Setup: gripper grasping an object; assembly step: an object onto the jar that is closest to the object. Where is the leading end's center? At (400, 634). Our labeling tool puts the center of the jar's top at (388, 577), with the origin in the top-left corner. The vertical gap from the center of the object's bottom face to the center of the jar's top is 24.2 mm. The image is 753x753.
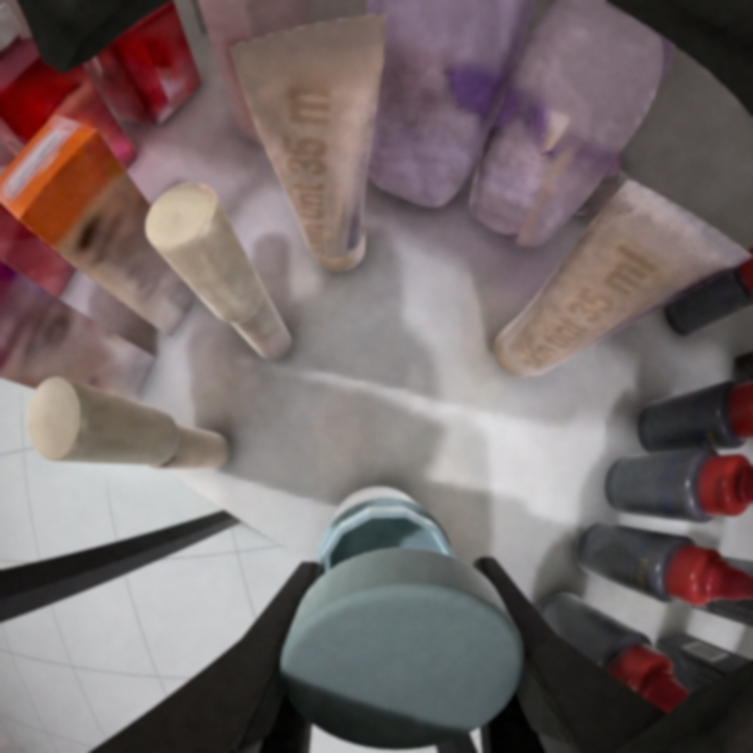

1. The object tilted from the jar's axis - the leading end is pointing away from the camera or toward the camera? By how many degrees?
Toward, 10.6°
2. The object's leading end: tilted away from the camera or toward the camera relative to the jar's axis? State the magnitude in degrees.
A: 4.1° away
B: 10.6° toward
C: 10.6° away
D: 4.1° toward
B
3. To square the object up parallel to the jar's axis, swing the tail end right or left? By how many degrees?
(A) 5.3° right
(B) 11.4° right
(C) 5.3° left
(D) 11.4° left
A
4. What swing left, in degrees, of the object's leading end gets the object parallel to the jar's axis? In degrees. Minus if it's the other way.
5.3
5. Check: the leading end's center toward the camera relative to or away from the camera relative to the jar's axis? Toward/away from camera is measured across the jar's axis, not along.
Away
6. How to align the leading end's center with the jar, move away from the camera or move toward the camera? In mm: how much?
Toward, 5.6 mm
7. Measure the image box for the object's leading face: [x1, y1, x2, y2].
[296, 545, 502, 701]
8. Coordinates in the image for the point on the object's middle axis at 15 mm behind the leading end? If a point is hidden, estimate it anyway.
(403, 683)
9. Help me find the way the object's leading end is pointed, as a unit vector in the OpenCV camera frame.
[0.02, 0.02, 1.00]
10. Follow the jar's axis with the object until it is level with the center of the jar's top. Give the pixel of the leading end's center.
(391, 596)
